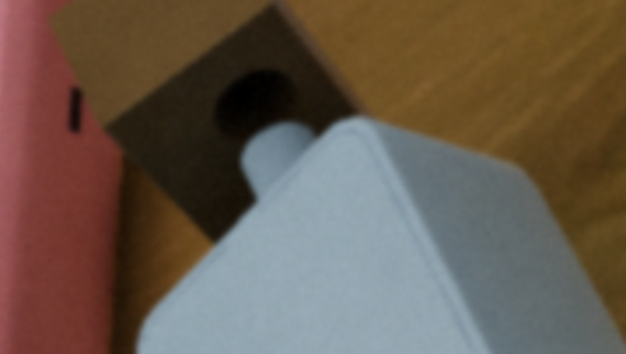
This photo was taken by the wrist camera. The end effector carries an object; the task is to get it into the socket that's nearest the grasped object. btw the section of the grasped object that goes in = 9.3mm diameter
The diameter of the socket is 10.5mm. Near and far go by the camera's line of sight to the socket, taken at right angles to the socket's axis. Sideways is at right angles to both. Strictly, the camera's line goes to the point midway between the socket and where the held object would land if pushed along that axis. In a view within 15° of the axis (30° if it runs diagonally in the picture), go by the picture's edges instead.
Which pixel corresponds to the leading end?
[276, 146]
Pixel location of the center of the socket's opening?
[256, 106]
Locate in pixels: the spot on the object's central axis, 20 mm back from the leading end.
[339, 277]
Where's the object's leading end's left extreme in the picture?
[241, 164]
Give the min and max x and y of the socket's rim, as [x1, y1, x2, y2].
[214, 69, 297, 142]
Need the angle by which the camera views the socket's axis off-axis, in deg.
43°
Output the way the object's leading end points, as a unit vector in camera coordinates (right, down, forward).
[-0.35, -0.77, 0.53]
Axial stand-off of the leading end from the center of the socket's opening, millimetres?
3 mm
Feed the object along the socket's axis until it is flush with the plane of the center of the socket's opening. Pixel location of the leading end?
[267, 131]
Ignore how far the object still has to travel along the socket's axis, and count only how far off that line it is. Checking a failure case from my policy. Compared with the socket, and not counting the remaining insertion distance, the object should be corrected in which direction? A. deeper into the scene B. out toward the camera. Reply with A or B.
B
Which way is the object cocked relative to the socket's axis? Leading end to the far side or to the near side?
Near side
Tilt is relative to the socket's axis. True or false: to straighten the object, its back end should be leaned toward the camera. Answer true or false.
true
